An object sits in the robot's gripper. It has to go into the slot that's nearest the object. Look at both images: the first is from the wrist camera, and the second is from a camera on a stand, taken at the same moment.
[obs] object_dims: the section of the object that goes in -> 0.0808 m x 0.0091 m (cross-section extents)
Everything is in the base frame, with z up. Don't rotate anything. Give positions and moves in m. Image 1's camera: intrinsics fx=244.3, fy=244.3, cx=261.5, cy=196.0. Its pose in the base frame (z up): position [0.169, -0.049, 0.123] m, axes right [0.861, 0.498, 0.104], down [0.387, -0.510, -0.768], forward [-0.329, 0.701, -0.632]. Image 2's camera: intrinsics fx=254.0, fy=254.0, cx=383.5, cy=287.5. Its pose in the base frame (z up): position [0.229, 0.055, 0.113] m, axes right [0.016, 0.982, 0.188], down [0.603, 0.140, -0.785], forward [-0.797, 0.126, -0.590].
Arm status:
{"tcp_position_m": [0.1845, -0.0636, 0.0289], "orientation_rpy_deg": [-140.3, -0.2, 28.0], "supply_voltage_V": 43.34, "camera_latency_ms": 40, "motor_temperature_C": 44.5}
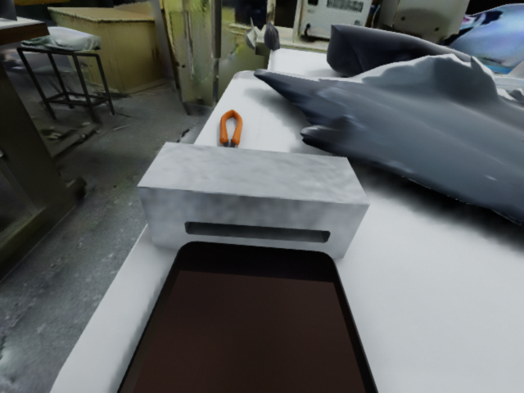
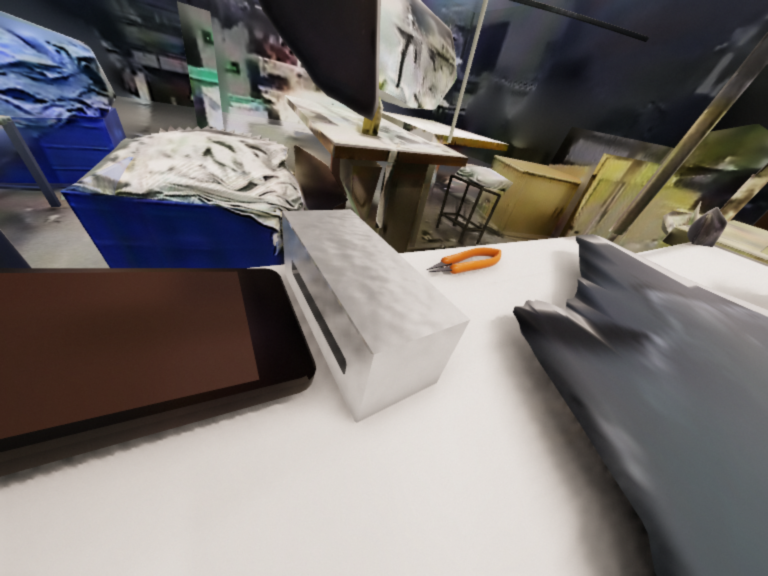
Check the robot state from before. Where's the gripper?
[0.1845, -0.0636, 0.0289]
